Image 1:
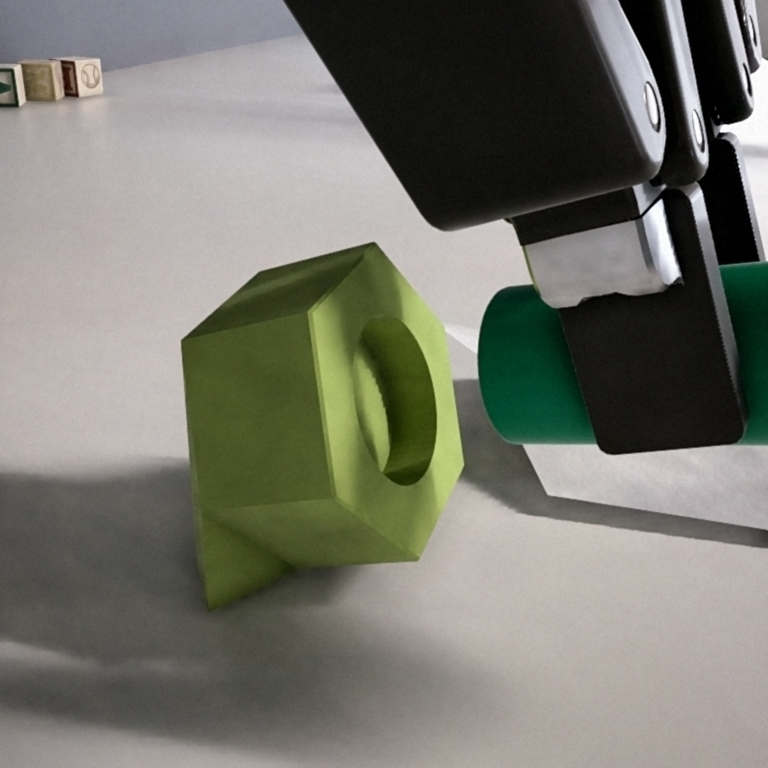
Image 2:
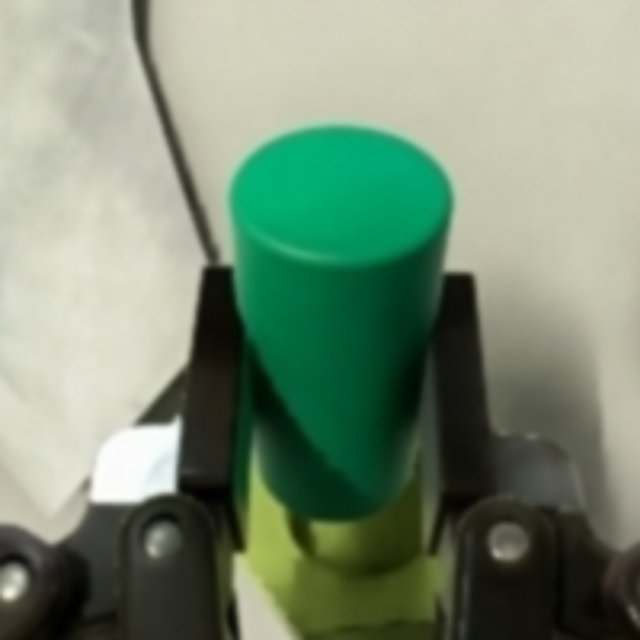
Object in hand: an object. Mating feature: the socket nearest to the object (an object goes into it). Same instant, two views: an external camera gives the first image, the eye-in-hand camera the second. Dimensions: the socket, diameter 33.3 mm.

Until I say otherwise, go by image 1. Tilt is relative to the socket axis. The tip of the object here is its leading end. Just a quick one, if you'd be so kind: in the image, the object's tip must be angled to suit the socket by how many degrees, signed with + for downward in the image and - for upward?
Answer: +6.2°
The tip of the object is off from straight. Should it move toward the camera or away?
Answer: toward
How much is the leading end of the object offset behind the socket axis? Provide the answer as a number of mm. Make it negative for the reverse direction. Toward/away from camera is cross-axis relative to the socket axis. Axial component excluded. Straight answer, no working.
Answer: +3
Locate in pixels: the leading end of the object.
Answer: [509, 365]
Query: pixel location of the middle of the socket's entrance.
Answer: [398, 399]
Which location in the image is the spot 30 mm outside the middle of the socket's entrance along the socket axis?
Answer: [547, 375]
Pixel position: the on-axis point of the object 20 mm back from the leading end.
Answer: [617, 360]
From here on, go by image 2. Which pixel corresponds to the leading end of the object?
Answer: [334, 457]
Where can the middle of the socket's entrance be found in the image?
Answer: [363, 501]
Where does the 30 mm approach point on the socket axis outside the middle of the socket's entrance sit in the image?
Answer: [352, 426]
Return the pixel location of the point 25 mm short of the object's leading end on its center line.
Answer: [336, 369]
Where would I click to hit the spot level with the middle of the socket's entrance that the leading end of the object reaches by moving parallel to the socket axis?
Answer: [344, 509]
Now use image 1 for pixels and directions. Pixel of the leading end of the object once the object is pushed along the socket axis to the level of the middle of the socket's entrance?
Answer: [403, 383]
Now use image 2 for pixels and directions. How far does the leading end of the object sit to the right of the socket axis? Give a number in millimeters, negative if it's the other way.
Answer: -4
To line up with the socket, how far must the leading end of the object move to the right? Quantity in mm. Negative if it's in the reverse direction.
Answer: +4
